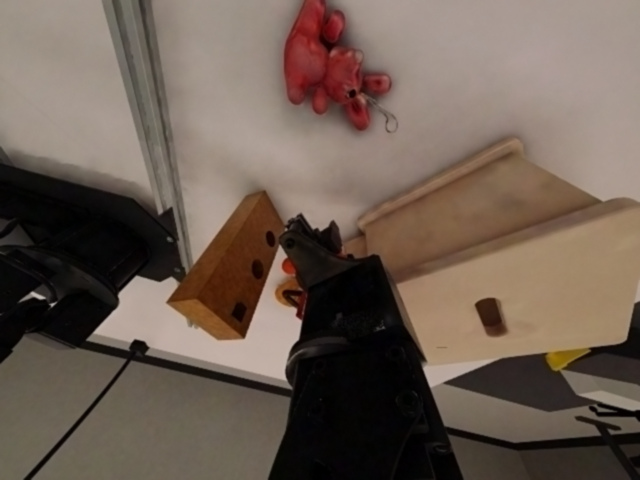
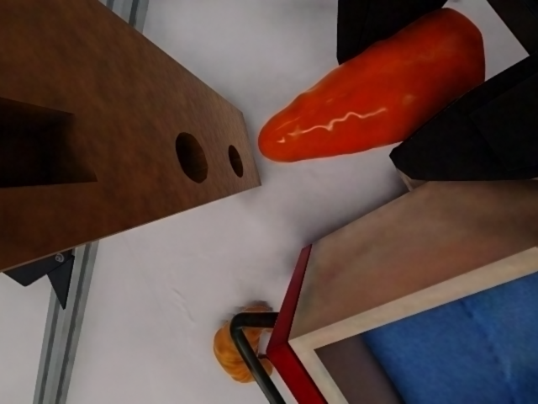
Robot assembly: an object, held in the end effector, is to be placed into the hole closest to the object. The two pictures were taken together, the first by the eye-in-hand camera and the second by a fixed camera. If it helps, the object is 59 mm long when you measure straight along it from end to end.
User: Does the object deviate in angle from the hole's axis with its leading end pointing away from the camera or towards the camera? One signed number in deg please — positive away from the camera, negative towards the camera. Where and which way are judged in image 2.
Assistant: -7

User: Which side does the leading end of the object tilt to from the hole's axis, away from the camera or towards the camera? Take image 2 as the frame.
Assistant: towards

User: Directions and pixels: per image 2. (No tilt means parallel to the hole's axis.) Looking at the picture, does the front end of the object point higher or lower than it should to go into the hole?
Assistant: lower

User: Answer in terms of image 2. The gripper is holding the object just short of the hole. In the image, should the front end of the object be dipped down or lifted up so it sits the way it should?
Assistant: up

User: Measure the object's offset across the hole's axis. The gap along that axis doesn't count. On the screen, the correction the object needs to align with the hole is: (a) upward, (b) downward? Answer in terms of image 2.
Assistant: (a) upward

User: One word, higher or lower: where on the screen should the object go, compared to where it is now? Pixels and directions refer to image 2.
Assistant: higher
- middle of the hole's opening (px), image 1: (257, 269)
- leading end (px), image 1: (282, 268)
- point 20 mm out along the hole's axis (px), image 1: (276, 266)
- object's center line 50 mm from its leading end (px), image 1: (332, 251)
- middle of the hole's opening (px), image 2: (193, 157)
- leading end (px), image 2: (259, 149)
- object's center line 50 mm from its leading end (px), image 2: (411, 86)
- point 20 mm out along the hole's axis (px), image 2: (243, 141)
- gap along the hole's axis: 2.47 cm
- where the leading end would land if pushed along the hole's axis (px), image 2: (196, 168)
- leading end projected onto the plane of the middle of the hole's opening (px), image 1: (259, 271)

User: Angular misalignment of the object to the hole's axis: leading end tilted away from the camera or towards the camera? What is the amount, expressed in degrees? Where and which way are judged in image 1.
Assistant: 0 deg

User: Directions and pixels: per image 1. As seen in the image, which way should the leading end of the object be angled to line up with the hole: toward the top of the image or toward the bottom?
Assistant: top
